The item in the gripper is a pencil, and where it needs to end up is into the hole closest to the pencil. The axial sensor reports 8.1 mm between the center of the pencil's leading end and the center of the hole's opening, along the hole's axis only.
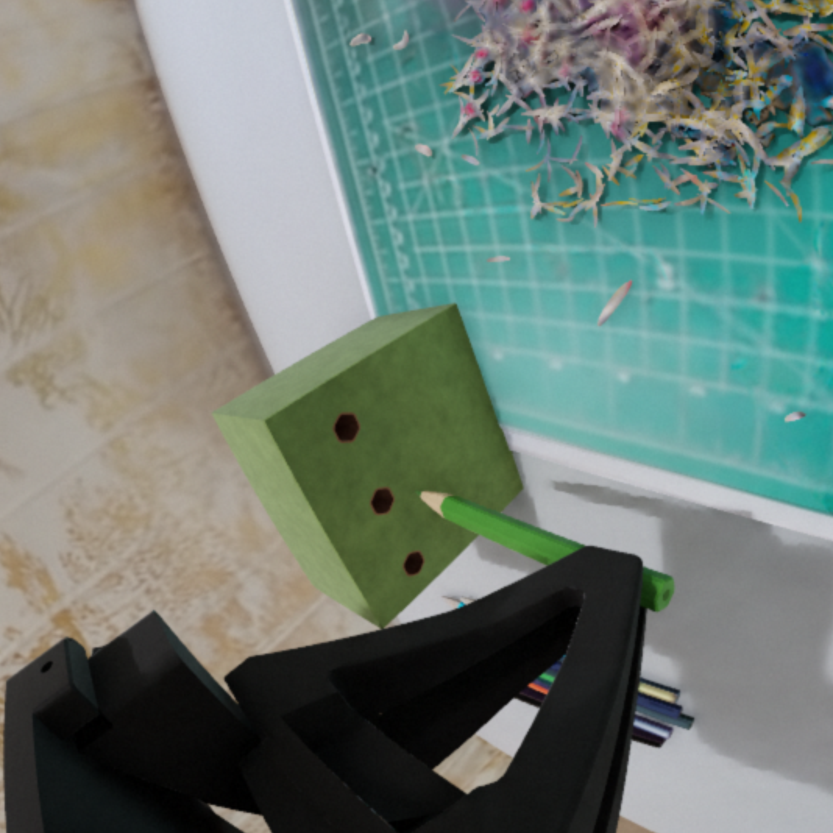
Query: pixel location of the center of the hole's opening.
(382, 501)
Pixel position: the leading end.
(415, 491)
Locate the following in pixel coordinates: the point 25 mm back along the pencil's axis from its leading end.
(460, 511)
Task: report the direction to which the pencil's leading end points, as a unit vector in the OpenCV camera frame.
[-0.54, -0.09, 0.84]
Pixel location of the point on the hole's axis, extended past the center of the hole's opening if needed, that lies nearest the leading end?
(397, 505)
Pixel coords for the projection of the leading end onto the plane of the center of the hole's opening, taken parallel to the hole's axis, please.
(400, 487)
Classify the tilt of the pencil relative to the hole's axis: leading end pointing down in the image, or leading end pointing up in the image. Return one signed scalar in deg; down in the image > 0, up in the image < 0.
-6.2
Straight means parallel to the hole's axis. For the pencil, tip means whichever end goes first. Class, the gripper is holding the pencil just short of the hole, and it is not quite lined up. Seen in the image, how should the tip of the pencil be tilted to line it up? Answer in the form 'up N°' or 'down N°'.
down 6.2°
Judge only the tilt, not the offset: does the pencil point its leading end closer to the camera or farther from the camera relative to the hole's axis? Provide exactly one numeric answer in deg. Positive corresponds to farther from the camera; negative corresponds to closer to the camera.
6.6
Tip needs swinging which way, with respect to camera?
Toward the camera.
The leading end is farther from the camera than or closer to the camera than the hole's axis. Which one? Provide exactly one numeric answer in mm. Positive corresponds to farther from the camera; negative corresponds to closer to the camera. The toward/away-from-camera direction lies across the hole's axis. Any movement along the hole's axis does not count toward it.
6.3
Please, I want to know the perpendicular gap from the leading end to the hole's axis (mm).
8.8
